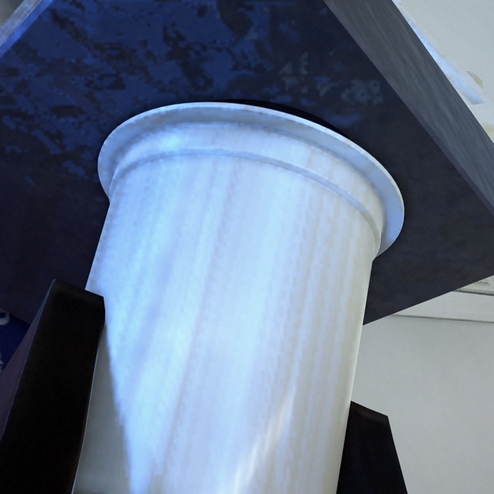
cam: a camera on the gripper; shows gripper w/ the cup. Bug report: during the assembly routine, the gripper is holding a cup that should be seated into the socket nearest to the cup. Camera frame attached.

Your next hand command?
Tilt the cup's back end 5° right and 16° toward the camera, pivoting on its leading end. Move the cup 11.6 mm away from the camera. Then slide it straight in.
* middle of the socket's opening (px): (244, 214)
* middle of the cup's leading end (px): (247, 204)
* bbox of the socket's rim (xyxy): [109, 99, 383, 296]
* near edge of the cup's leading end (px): (254, 104)
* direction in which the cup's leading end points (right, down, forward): [0.20, -0.88, 0.43]
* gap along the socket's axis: 9.2 mm
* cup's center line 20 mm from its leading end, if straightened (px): (235, 306)
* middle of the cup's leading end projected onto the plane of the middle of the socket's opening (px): (252, 166)
